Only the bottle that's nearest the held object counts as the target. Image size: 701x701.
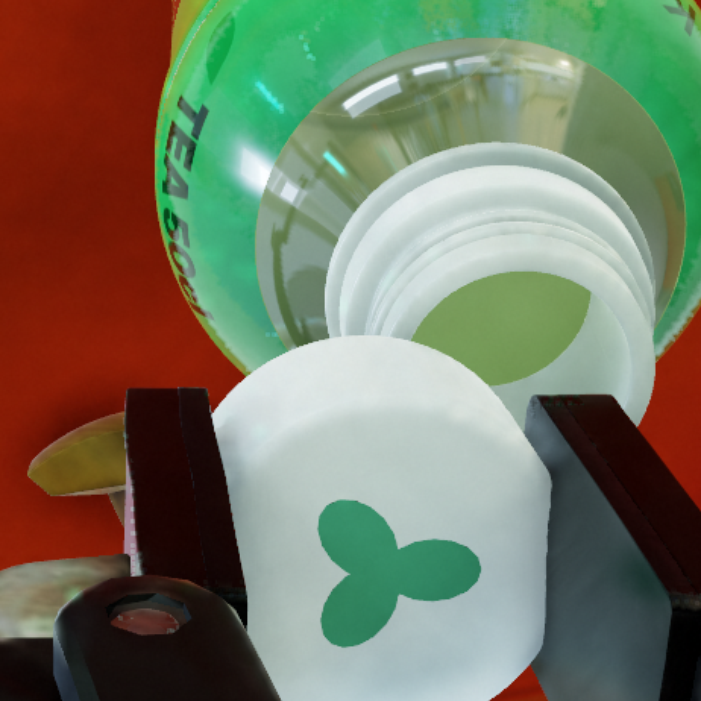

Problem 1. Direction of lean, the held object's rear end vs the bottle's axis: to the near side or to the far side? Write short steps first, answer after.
Leading end at (355, 497)
10 mm back along its center line: (373, 541)
If it were straight, that would be at (364, 554)
The difference has a component of 10.0 px to the near side
At about 10.53 px/mm, that's 10.0 / 10.53 = 0.9 mm
Its rear end leans asin(0.9 / 10) = 5° that way, so its leading end points to the far side
Answer: Near side
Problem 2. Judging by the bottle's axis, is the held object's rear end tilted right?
Yes
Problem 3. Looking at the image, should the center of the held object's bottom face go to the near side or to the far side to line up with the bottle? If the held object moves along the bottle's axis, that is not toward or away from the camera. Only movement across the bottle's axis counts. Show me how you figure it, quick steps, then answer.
Leading end at (355, 497), bottle at (516, 377)
Gap along the axis ≈ 13.4 mm
Pushed straight on, it lands at (343, 429)
Its miss has a component of 9.8 px to the far side
Scale that way ≈ 9.64 px/mm
Offset = 9.8 / 9.64 = 1.0 mm
Answer: Near side
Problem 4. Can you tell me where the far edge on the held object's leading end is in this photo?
(398, 648)
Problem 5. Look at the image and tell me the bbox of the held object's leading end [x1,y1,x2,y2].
[182, 331, 528, 655]
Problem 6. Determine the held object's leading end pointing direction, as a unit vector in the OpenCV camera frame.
[-0.01, -0.27, 0.96]
